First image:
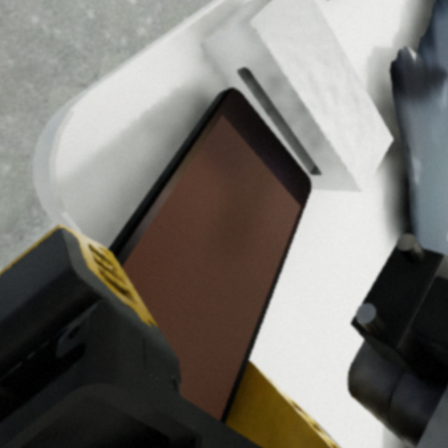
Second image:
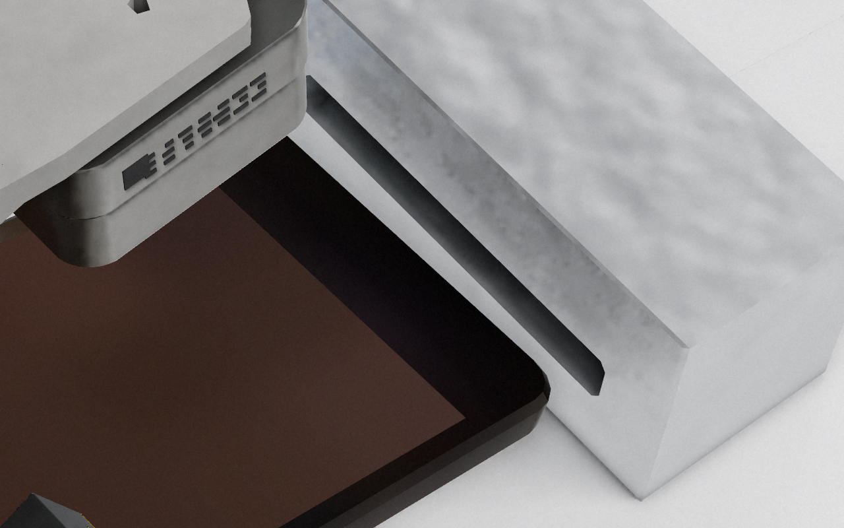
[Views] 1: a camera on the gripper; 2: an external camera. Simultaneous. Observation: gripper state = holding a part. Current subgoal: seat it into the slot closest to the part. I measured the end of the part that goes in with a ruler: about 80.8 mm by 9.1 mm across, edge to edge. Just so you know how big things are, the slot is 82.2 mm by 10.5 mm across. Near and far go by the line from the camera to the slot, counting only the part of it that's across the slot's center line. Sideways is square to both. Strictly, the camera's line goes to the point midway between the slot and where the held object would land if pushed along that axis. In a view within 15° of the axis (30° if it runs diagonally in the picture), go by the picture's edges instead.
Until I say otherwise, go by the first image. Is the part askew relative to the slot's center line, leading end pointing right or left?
left

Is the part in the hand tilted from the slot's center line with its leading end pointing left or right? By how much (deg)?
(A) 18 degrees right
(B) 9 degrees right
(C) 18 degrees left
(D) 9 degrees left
D

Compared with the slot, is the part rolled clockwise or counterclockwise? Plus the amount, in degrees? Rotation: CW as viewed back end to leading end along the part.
0 degrees

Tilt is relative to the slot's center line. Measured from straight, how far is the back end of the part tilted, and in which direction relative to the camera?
10°, toward the camera

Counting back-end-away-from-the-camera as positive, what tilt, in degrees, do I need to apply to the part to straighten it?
10 degrees

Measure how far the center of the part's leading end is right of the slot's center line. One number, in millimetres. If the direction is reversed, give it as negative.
0

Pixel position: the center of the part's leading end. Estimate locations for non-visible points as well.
[272, 137]

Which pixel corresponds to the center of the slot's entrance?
[281, 125]

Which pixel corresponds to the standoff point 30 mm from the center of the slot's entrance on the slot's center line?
[252, 162]

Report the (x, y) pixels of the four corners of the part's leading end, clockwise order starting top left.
[226, 90], [238, 85], [312, 178], [301, 181]

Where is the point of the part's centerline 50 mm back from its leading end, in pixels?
[237, 207]

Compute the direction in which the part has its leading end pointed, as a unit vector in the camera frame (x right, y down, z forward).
[0.35, -0.69, 0.64]

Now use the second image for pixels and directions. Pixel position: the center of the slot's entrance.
[447, 231]

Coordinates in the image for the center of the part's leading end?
[403, 257]

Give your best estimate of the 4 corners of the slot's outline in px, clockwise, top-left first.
[304, 69], [606, 367], [597, 401], [300, 106]

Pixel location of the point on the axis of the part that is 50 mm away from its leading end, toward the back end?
[197, 364]

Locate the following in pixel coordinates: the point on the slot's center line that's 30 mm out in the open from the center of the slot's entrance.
[317, 311]

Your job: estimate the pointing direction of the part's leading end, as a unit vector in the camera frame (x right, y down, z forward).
[0.68, -0.35, 0.64]

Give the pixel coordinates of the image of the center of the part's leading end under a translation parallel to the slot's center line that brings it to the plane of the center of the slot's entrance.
[447, 230]

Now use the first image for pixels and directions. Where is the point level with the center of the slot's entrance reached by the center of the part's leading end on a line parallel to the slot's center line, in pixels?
[282, 125]
